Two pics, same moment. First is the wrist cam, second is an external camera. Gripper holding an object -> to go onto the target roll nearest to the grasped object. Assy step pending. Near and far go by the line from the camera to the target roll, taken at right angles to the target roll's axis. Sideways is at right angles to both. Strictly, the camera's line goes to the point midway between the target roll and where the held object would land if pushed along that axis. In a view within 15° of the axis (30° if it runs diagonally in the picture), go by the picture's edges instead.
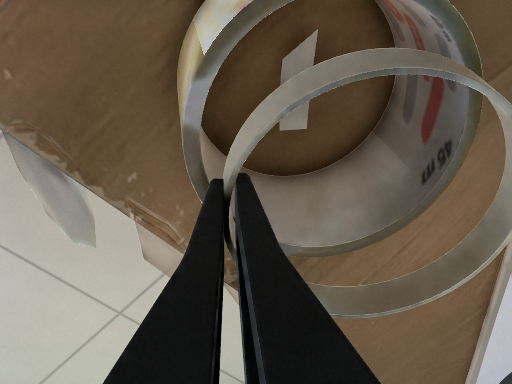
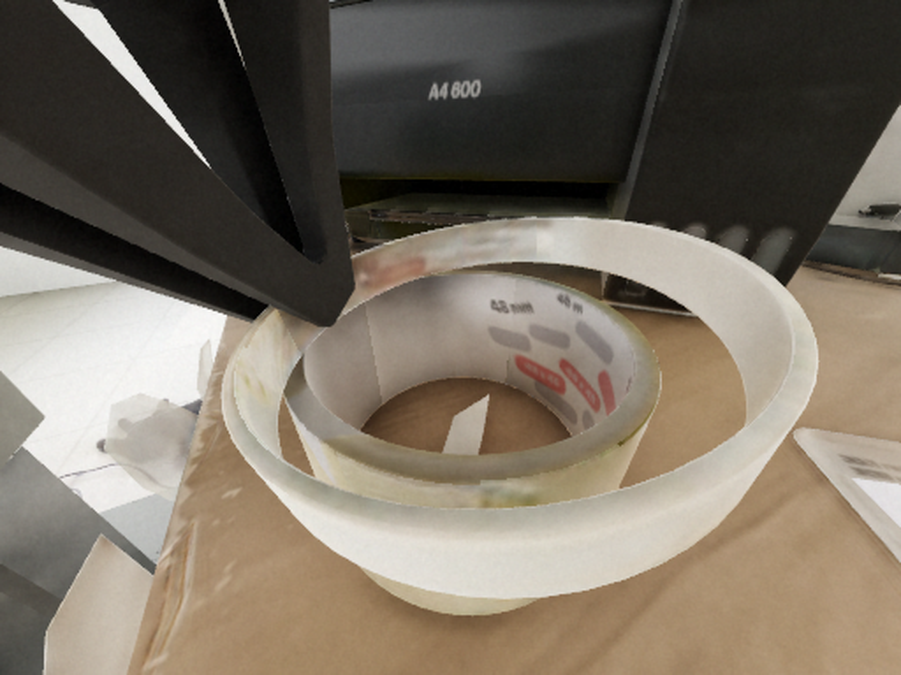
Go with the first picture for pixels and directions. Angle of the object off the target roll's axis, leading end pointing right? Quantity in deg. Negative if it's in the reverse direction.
8.3
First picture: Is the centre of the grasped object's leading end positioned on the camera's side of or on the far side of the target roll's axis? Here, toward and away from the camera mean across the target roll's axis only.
far side
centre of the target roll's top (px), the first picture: (338, 135)
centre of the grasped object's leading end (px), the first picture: (365, 190)
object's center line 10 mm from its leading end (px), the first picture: (374, 211)
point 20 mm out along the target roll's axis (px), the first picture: (363, 167)
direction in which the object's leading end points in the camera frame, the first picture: [-0.05, -0.58, 0.82]
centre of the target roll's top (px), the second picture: (465, 326)
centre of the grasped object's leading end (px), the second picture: (483, 337)
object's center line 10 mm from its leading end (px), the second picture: (479, 293)
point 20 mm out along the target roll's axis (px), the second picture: (466, 250)
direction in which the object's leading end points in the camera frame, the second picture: [0.15, 0.82, 0.55]
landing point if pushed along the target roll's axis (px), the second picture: (482, 364)
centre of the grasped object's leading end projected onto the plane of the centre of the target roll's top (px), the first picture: (357, 179)
